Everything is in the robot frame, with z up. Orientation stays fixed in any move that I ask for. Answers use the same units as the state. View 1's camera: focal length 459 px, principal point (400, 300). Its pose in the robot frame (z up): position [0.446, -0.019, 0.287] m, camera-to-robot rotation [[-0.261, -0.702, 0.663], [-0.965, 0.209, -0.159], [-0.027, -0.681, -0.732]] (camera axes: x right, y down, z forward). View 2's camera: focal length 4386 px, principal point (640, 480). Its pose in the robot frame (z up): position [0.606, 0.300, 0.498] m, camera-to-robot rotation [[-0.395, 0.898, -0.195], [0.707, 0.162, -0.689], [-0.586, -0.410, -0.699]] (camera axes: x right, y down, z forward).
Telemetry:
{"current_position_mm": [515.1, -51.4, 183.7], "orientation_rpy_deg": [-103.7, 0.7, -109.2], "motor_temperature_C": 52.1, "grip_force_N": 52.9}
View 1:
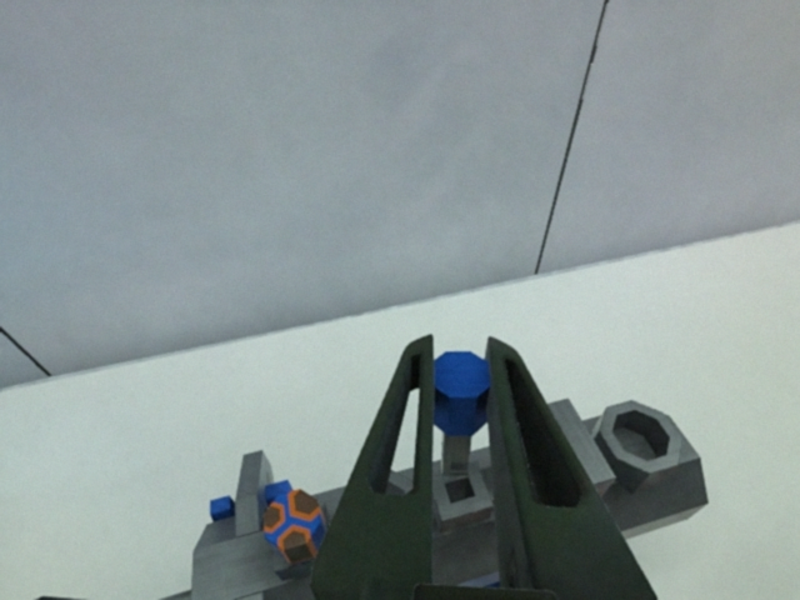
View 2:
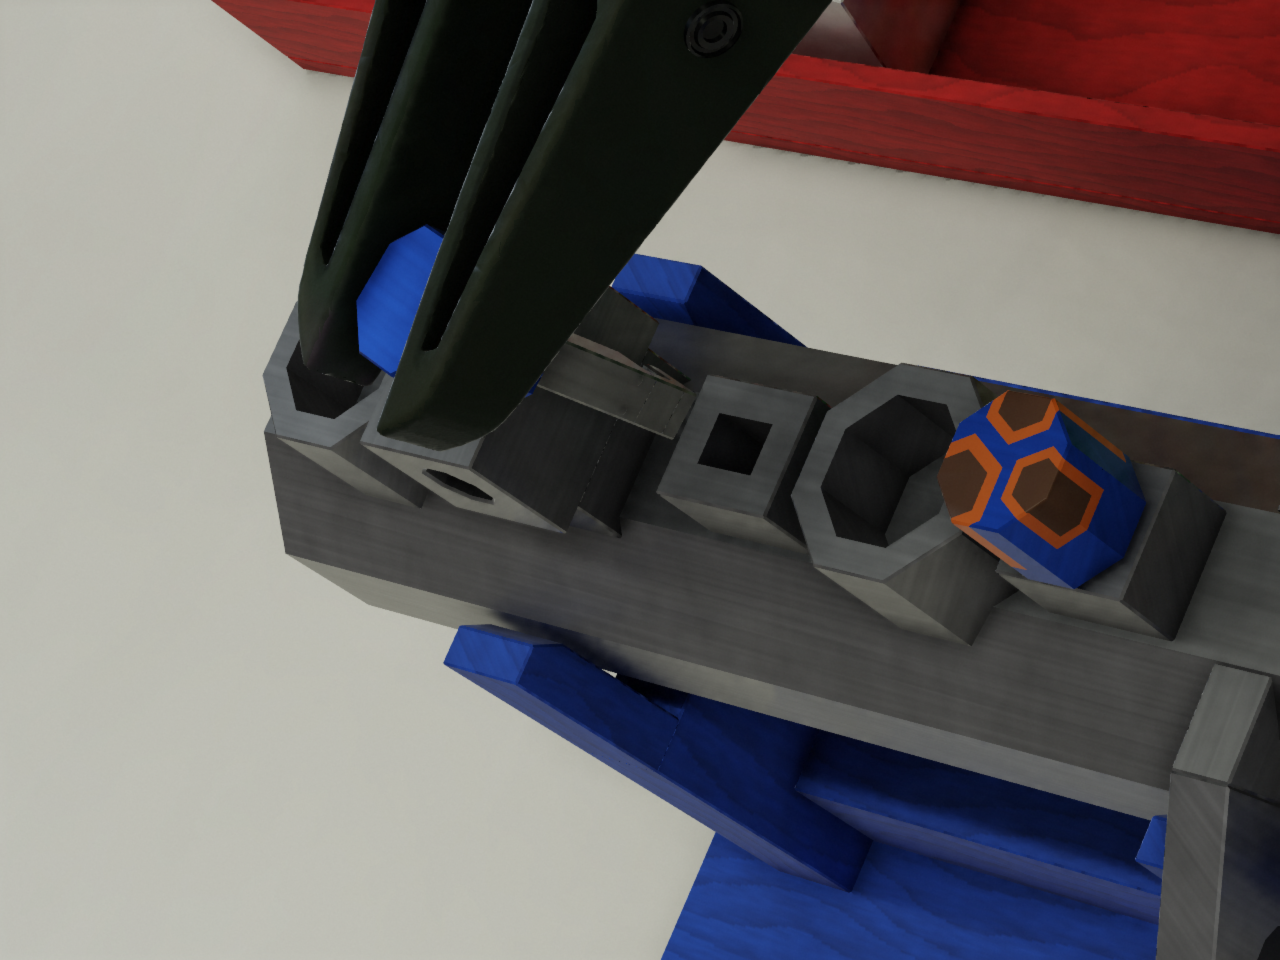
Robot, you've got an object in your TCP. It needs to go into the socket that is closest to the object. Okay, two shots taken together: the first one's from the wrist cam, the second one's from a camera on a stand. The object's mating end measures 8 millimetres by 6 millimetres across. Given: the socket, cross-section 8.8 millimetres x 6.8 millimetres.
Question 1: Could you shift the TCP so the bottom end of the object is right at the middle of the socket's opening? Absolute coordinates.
[513.4, -53.6, 168.3]

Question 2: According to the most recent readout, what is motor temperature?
52.1 C
